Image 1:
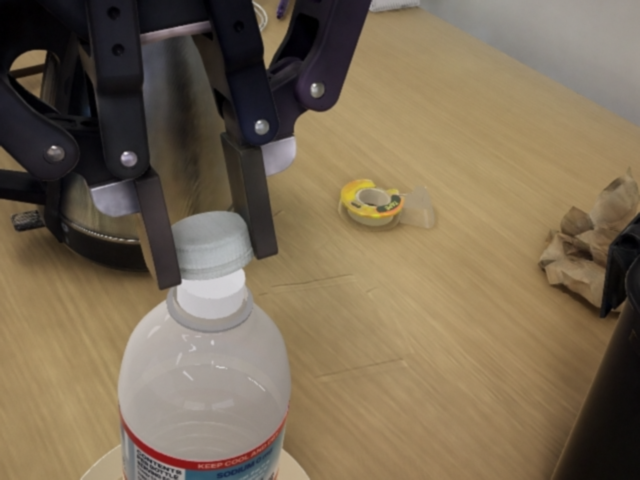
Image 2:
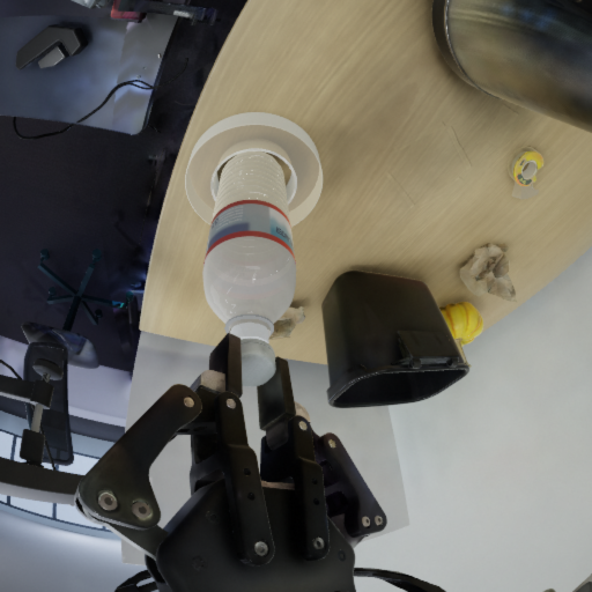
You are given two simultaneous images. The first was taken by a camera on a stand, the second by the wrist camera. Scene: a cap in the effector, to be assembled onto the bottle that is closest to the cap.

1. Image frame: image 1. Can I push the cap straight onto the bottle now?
Not yet. Swing the cap's tail end 14° to the right and 13° nearer to the camera, pivoting on its leading end. Then push it straight on.
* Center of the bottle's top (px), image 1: (211, 275)
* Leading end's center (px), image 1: (212, 259)
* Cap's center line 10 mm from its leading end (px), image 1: (205, 231)
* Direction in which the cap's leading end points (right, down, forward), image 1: [0.13, 0.89, 0.43]
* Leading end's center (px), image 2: (249, 356)
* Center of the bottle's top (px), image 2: (249, 345)
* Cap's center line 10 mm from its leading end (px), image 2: (250, 369)
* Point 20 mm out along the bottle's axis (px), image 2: (250, 378)
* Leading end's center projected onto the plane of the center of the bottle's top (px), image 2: (249, 345)
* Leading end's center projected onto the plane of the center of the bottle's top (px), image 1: (211, 275)
